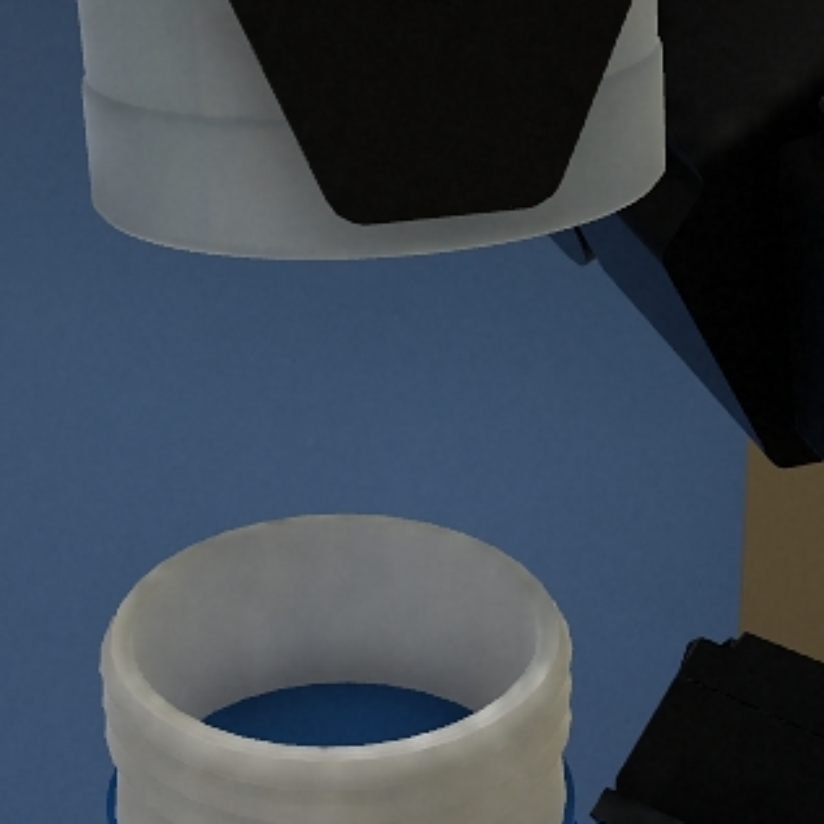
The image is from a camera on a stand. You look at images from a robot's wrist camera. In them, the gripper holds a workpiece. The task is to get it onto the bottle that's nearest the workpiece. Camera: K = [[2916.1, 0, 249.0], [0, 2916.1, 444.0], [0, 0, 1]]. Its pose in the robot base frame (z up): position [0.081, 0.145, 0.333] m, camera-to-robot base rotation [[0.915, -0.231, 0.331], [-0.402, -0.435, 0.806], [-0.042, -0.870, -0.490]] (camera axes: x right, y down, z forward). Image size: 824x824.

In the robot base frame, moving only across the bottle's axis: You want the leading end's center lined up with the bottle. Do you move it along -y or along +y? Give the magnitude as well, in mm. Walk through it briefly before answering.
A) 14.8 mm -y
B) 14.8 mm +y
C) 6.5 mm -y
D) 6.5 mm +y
Move right ≈ -4.0 mm, along [0.91, -0.42, 0.00]
Move farther from the camera ≈ -9.0 mm, along [0.42, 0.91, 0.00]
y: -4.0 × -0.42 + -9.0 × 0.91 = -6.5 mm
Answer: C
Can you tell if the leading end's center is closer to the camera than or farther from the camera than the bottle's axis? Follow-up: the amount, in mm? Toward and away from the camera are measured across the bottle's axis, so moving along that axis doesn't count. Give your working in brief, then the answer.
Leading end at [377, 184], bottle at [334, 629]
Gap along the axis ≈ 32.1 mm
Pushed straight on, it lands at [385, 564]
Its miss has a component of 63.5 px farther from the camera
Scale that way ≈ 7.06 px/mm
Offset = 63.5 / 7.06 = 9.0 mm
Answer: farther, 9.0 mm
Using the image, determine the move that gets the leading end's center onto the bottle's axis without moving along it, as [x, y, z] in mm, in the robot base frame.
[-7.4, -6.5, 0.0]
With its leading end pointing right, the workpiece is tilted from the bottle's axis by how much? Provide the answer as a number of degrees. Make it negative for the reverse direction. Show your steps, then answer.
Leading end at [377, 184]
10 mm back along its center line: [369, 47]
If it were straight, that would be at [374, 54]
The difference has a component of 4.9 px left
At about 14.18 px/mm, that's 4.9 / 14.18 = 0.3 mm
Its rear end leans asin(0.3 / 10) = 2° that way, so its leading end points right
Answer: 2
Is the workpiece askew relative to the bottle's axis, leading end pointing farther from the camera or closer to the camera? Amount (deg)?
closer, 10 deg
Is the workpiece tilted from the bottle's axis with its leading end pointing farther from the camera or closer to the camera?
closer
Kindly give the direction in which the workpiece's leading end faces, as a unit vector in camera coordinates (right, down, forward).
[0.07, 0.94, 0.32]
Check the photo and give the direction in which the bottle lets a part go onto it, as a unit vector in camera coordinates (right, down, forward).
[0.04, 0.87, 0.49]
